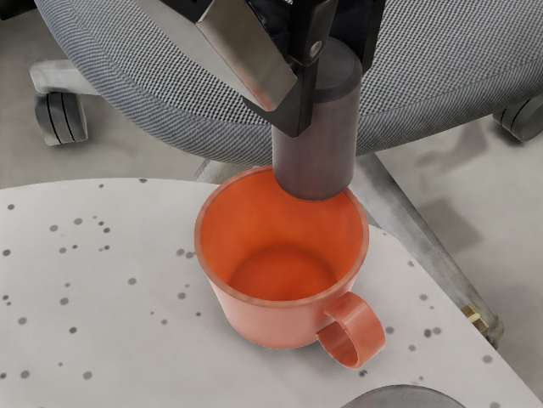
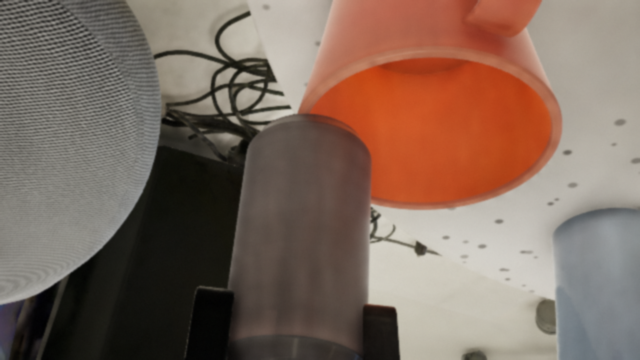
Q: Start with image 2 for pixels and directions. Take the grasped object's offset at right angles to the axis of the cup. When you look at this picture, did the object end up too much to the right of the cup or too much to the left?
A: left
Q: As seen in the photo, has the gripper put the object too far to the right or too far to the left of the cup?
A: It has put it too far to the left.
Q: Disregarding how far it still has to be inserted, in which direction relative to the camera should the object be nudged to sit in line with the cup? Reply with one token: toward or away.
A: toward
